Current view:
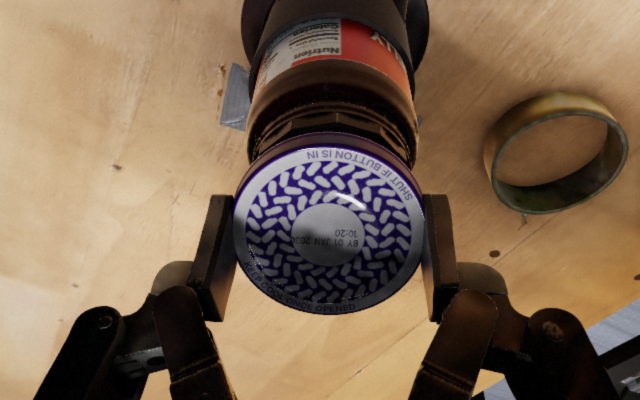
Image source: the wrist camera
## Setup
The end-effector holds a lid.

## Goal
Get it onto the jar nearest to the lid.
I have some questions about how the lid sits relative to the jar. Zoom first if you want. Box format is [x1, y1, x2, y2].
[210, 0, 520, 310]
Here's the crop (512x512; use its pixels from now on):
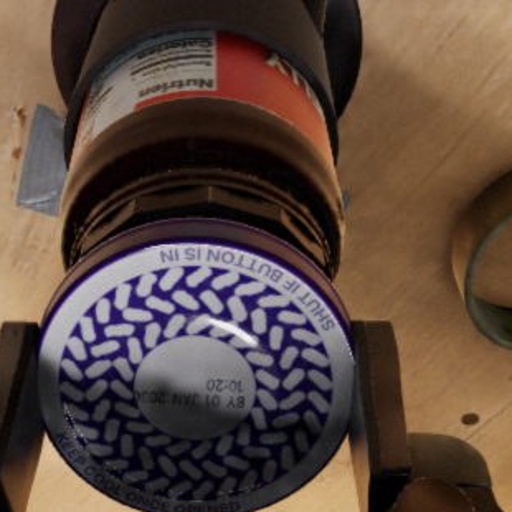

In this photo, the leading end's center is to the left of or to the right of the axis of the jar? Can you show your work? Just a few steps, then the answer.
Leading end at (195, 369), jar at (199, 313)
Gap along the axis ≈ 18.3 mm
Pushed straight on, it lands at (196, 310)
Its miss has a component of 2.8 px to the left
Scale that way ≈ 4.47 px/mm
Offset = 2.8 / 4.47 = 0.6 mm
So: left

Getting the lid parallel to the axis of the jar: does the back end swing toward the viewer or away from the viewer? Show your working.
If it were straight, the lid would be seen about 45° from end-on
It's seen about 29° from end-on
Its back end leans 45 - 29 = 16° toward the viewer, so its leading end points away from the viewer
So: away

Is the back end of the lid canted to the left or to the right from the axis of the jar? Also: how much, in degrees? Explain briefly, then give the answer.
Leading end at (195, 369)
10 mm back along its center line: (194, 394)
If it were straight, that would be at (195, 405)
The difference has a component of 0.7 px to the left
At about 5.09 px/mm, that's 0.7 / 5.09 = 0.1 mm
Its back end leans asin(0.1 / 10) = 1° that way, so its leading end points to the right
So: left, 1 degree

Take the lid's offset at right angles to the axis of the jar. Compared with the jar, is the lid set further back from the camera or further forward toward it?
Further forward
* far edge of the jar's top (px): (198, 403)
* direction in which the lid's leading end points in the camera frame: [0.04, -0.45, 0.89]
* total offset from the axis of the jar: 1.0 mm
